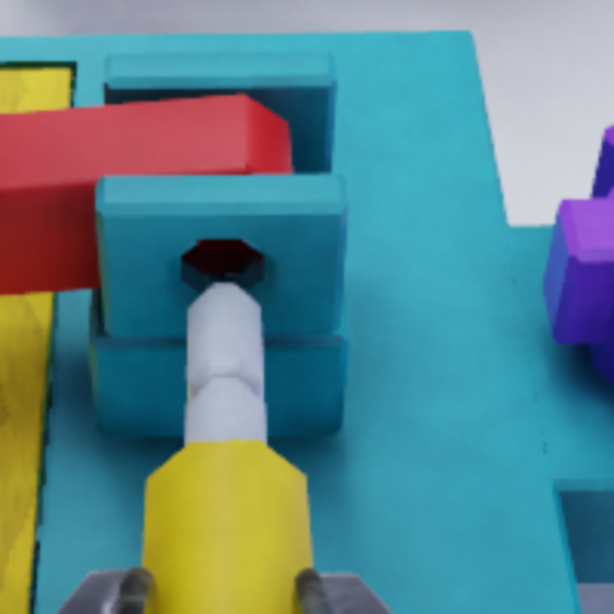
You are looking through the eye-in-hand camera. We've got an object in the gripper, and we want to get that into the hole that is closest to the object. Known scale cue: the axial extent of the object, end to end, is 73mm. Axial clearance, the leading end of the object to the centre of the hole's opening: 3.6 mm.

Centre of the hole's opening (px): [222, 276]
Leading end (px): [224, 300]
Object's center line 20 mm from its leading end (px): [225, 408]
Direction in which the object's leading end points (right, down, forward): [0.01, -0.52, 0.85]
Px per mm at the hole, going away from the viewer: 6.0
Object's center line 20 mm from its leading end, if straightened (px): [224, 442]
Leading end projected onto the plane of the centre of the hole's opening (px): [224, 277]
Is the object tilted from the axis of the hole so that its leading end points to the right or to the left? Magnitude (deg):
0°
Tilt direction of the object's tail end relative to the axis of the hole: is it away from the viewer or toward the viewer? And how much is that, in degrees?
14° toward
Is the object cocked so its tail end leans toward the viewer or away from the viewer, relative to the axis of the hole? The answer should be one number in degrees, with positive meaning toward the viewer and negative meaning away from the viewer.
14
